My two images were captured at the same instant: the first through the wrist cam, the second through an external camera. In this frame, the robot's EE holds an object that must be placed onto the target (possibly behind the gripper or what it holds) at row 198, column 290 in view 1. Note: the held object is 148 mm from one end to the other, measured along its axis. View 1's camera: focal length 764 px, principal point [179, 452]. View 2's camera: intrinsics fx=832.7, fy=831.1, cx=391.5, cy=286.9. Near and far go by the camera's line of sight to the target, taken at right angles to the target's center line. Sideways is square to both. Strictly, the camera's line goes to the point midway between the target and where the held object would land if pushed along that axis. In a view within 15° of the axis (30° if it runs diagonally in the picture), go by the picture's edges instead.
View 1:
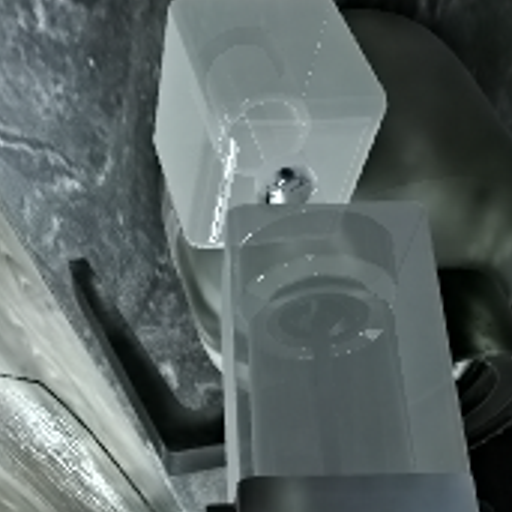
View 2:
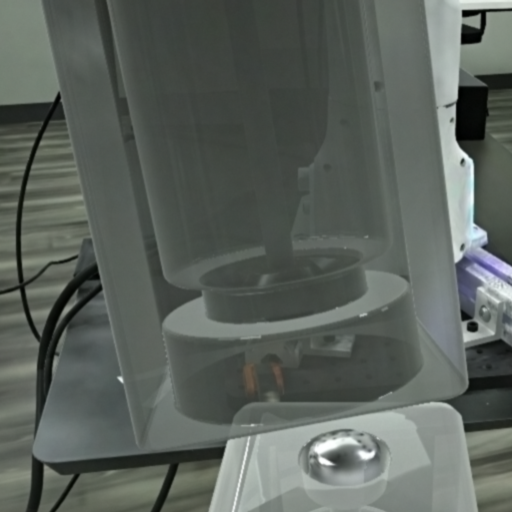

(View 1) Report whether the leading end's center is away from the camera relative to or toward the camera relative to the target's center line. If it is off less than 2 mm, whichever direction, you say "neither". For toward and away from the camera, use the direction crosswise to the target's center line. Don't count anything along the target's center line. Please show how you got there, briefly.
View 1: leading end at [312, 261], target at [290, 198]
View 2: leading end at [299, 374], target at [344, 443]
Let g be the gap along the axis, d the offset away from view 1's camera, and s the offset to the right in view 1
s ≈ -1.2 mm
In view 1 it looks 16.9 mm out along the axis: 0.74 g + 0.67 d = 16.9
In view 2 it looks 11.3 mm out along the axis: 0.81 g - 0.28 d - 0.51 s = 11.3
Solving: g = 15.9 mm, d = 7.7 mm
So: Away

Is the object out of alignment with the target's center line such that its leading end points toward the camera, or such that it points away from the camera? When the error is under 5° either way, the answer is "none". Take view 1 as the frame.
none

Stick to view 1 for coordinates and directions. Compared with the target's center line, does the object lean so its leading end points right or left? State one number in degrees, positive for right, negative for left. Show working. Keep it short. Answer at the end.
Leading end at [312, 261]
50 mm back along its center line: [329, 437]
If it were straight, that would be at [381, 421]
The difference has a component of 53.6 px left
At about 4.38 px/mm, that's 53.6 / 4.38 = 12.2 mm
Its back end leans asin(12.2 / 50) = 14° that way, so its leading end points right
So: +14
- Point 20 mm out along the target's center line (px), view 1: [315, 254]
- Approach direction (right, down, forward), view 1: [-0.23, -0.85, 0.46]
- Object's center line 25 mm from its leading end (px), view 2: [275, 225]
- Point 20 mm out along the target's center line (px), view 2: [343, 343]
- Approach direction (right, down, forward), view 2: [-0.01, 0.91, 0.42]
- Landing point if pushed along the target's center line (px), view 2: [302, 453]
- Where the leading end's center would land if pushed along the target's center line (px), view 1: [294, 218]
